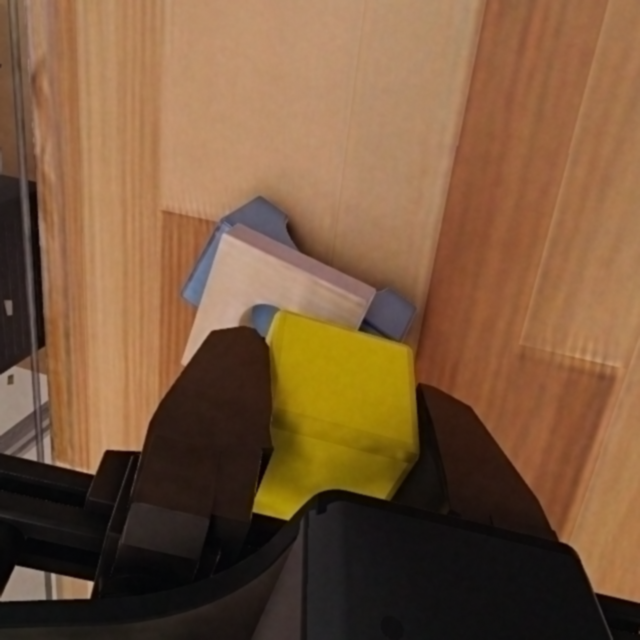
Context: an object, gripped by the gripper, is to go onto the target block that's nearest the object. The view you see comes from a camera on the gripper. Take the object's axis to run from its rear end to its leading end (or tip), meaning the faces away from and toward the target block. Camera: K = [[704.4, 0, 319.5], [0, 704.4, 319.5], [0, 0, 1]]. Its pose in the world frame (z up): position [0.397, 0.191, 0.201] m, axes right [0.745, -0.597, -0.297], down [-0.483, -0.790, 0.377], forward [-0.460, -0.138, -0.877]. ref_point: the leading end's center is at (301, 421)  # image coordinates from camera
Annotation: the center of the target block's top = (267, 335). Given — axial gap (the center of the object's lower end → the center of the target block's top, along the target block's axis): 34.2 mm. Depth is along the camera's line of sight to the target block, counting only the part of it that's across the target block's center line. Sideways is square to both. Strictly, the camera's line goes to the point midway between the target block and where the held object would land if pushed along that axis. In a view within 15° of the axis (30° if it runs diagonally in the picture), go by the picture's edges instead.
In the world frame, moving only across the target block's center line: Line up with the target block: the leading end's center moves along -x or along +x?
-x

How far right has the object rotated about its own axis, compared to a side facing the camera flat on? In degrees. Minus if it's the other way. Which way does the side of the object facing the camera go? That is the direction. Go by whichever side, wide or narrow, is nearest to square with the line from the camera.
14

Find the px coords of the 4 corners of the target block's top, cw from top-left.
(221, 230), (368, 302), (309, 432), (178, 364)

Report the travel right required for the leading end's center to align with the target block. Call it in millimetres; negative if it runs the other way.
-19

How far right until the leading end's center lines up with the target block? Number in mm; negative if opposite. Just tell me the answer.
-19

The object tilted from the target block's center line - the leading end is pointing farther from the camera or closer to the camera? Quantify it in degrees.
closer, 6°

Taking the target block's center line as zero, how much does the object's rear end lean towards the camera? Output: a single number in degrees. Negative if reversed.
-6

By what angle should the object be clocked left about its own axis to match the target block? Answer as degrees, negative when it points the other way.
0

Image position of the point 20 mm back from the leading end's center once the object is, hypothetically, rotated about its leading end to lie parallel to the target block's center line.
(268, 472)

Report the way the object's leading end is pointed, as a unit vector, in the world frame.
[-0.01, 0.37, -0.93]

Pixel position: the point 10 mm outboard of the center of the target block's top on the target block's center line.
(253, 350)

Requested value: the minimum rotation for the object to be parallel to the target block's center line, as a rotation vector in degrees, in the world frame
[-21, -1, 0]

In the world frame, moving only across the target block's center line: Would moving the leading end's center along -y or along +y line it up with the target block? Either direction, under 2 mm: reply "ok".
+y

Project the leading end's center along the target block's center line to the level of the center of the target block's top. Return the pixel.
(342, 355)

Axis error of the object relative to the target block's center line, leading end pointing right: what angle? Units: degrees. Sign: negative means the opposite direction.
-21

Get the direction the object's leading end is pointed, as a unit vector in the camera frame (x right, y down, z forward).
[0.05, -0.63, 0.77]

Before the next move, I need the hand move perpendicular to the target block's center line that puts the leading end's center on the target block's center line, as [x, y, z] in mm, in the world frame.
[-14.7, 15.6, 0.0]
